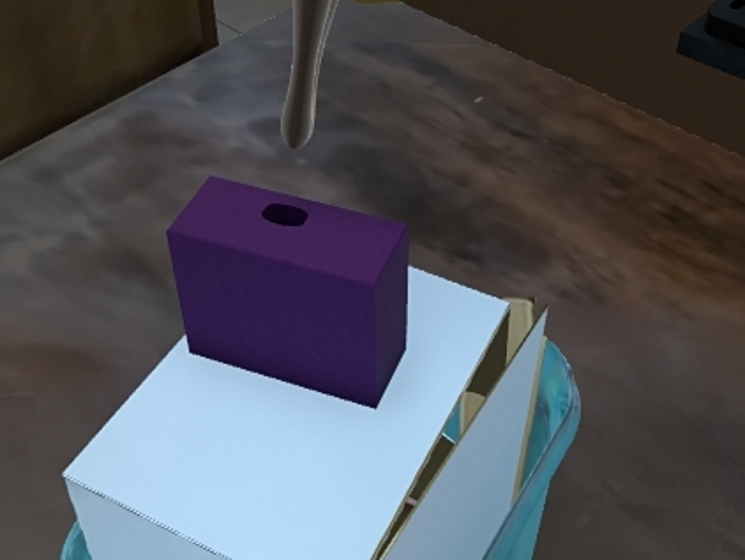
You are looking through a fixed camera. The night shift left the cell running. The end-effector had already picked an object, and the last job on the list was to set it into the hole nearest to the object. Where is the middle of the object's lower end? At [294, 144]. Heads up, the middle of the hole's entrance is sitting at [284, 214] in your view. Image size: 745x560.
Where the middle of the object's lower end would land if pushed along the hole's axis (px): [299, 212]
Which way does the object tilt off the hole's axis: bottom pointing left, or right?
Left
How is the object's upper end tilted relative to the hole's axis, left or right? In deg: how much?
Right, 10°
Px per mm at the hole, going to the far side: 3.2
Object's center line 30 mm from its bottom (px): [314, 11]
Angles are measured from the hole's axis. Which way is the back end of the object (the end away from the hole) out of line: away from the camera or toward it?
Toward it
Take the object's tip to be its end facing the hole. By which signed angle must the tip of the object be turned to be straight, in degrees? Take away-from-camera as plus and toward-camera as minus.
-5°
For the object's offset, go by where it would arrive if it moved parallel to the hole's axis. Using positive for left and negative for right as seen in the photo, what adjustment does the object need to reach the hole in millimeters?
+3 mm
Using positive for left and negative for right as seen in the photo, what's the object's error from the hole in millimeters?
-3 mm
